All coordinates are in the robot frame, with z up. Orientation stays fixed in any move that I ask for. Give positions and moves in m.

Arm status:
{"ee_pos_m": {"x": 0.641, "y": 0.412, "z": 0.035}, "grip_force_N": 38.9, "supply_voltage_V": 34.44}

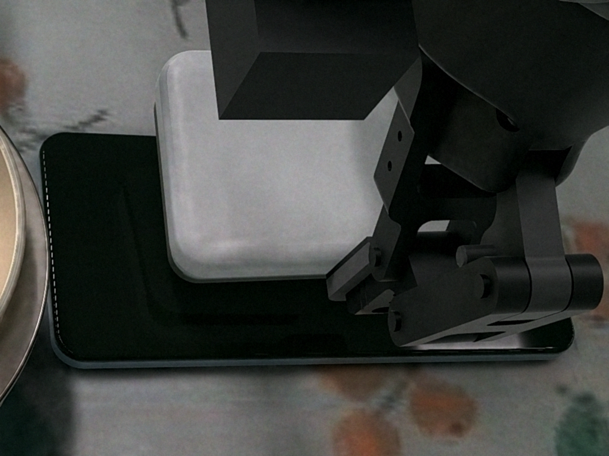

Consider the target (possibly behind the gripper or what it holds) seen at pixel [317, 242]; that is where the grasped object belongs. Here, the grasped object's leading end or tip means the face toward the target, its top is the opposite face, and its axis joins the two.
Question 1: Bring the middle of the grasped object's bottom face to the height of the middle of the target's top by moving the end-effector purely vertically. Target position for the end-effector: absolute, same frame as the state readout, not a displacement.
{"x": 0.641, "y": 0.412, "z": 0.017}
